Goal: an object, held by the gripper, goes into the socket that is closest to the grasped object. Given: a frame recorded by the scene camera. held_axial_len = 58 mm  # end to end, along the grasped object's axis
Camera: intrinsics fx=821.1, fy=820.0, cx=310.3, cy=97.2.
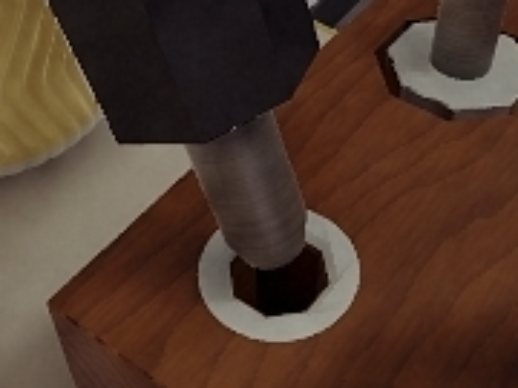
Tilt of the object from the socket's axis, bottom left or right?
right

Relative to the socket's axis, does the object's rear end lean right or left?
left

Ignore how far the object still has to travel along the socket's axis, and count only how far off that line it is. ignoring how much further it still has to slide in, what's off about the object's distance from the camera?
it's too close

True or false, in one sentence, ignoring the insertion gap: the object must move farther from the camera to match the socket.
True, it must move farther from the camera.

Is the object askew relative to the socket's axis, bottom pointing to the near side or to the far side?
near side

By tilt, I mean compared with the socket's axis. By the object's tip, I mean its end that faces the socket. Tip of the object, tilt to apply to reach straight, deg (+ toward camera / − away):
-11°

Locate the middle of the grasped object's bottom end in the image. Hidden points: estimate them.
[274, 247]

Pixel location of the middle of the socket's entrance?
[279, 268]

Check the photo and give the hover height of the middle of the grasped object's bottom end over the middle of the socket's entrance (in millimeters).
7 mm

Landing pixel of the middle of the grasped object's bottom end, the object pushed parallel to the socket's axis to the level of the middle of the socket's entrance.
[275, 281]
